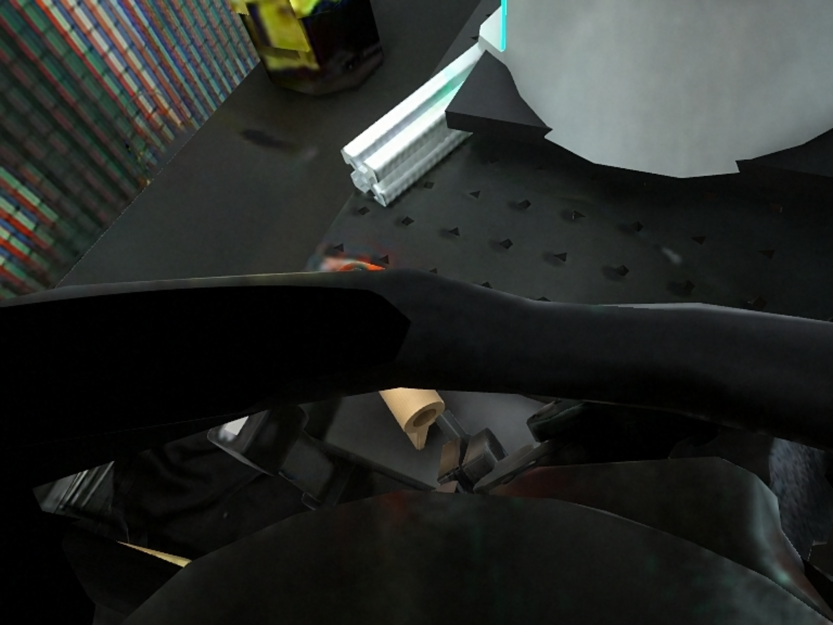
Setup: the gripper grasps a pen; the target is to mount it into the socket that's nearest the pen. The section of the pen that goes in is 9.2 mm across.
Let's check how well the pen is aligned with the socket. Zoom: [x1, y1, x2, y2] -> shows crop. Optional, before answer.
[390, 340, 500, 450]
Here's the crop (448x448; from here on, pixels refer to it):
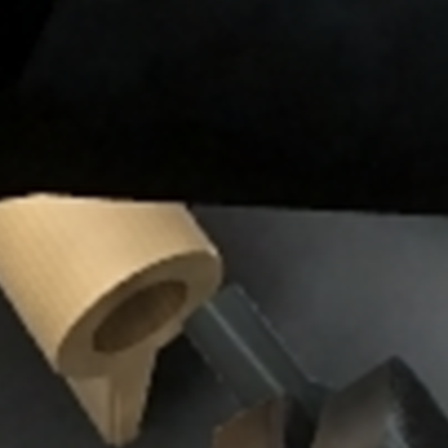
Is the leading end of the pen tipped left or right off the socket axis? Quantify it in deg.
left, 2 degrees
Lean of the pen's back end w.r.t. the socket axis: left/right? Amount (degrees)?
right, 2 degrees
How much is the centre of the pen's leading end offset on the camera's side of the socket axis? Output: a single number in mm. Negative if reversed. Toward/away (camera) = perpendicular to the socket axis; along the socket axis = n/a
7
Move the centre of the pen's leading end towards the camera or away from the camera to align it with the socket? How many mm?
away, 7 mm
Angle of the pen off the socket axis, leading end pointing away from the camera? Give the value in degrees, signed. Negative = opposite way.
-13
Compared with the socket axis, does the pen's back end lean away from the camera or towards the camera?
away
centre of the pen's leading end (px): (209, 305)
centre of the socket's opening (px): (140, 316)
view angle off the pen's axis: 81 degrees
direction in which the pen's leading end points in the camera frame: [-0.59, -0.74, 0.33]
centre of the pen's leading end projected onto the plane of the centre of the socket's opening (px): (172, 252)
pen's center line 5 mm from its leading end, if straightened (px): (241, 351)
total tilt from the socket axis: 13 degrees
